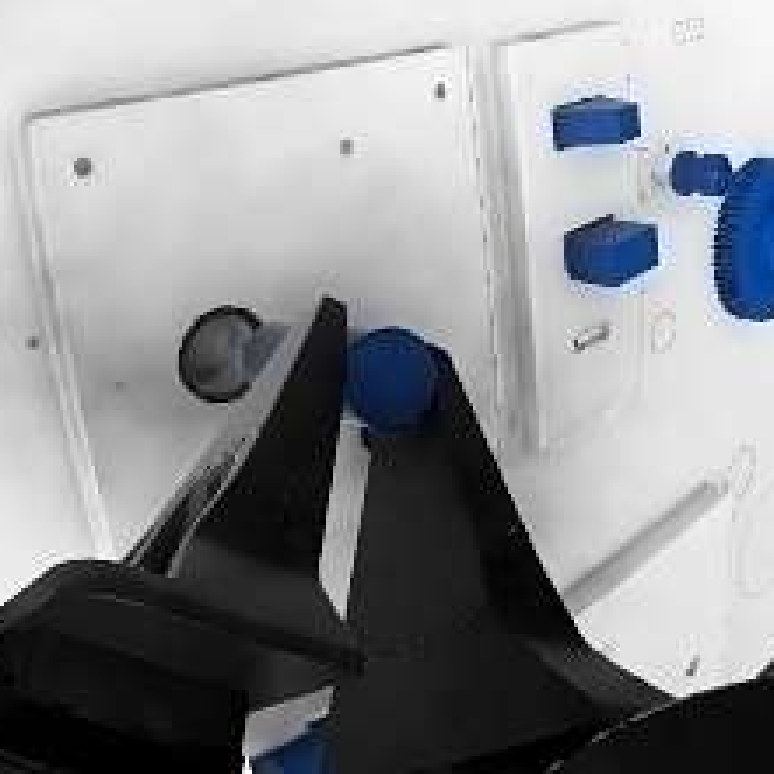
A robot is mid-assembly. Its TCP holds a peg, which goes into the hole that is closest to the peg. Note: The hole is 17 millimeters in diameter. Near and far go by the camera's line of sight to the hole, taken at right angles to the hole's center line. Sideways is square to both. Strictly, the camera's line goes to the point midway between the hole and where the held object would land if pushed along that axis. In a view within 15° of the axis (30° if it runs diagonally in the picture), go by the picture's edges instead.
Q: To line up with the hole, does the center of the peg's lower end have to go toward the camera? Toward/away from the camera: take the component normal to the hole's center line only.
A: yes
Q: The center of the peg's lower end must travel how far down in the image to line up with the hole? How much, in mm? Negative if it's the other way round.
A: 4.3
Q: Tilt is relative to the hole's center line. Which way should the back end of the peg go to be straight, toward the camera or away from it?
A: Away from the camera, by 17°.
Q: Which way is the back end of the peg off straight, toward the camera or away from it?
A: Toward the camera, by 17°.
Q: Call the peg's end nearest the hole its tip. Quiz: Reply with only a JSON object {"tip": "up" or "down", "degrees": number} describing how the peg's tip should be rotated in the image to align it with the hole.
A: {"tip": "up", "degrees": 5}
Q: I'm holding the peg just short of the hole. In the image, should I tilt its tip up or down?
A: Up
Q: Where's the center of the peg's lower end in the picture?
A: (280, 360)
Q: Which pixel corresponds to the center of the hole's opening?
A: (224, 355)
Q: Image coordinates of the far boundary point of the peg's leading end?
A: (315, 375)
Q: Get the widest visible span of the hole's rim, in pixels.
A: 80
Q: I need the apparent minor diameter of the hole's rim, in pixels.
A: 68
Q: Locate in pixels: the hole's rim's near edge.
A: (192, 339)
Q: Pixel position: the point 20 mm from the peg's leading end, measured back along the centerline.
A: (318, 367)
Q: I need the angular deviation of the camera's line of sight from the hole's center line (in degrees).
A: 34
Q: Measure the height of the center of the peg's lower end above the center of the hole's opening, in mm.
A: 14.5
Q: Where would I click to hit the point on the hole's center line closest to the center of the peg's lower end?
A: (260, 374)
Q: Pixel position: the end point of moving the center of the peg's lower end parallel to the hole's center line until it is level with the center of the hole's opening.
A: (243, 342)
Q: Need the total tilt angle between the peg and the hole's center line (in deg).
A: 18
